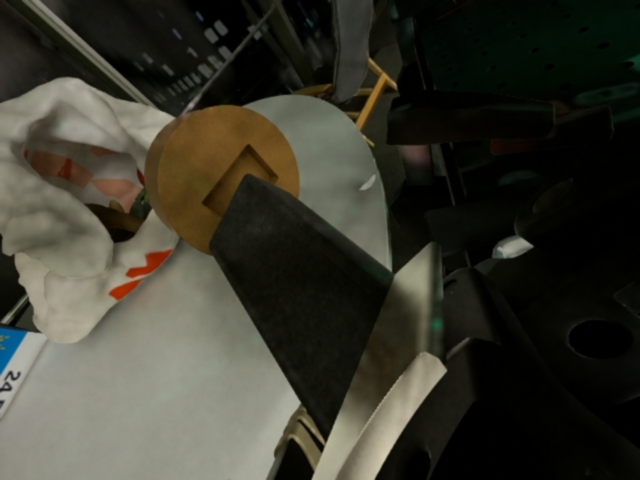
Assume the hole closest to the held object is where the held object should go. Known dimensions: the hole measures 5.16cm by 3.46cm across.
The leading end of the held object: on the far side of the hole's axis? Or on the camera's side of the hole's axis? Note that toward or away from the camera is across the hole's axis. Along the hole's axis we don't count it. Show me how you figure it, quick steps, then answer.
Leading end at [248, 217], hole at [244, 188]
Gap along the axis ≈ 31.1 mm
Pushed straight in, it lands at [225, 208]
Its miss has a component of 13.3 px towards the camera
Scale that way ≈ 1.37 px/mm
Offset = 13.3 / 1.37 = 9.7 mm
Answer: camera's side
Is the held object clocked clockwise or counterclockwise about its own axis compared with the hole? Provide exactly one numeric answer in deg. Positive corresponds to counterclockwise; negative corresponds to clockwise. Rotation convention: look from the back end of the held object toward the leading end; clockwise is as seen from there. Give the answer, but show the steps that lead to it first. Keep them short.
Across its leading end, its midline runs from [231, 248] to [267, 183]
Matched to the hole, that would run from [221, 244] to [275, 190]
So it's rolled about 19° counterclockwise
Answer: +19
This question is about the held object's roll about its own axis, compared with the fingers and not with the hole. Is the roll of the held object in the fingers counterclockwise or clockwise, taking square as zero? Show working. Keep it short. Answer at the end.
Across its leading end, its midline runs from [231, 248] to [267, 183]
Square in the fingers, that would run from [227, 247] to [271, 186]
So it's rolled about 8° counterclockwise
Answer: counterclockwise
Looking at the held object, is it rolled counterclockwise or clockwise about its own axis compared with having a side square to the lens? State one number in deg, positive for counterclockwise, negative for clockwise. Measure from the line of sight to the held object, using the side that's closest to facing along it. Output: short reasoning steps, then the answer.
Across its leading end, its midline runs from [231, 248] to [267, 183]
Square to the camera, that would run from [218, 242] to [277, 192]
So it's rolled about 26° counterclockwise
Answer: +26
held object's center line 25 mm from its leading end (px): [269, 239]
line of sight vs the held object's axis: 38 deg
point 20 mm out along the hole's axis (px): [259, 192]
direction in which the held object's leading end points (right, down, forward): [-0.61, -0.53, 0.59]
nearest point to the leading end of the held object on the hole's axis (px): [269, 194]
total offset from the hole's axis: 19.1 mm
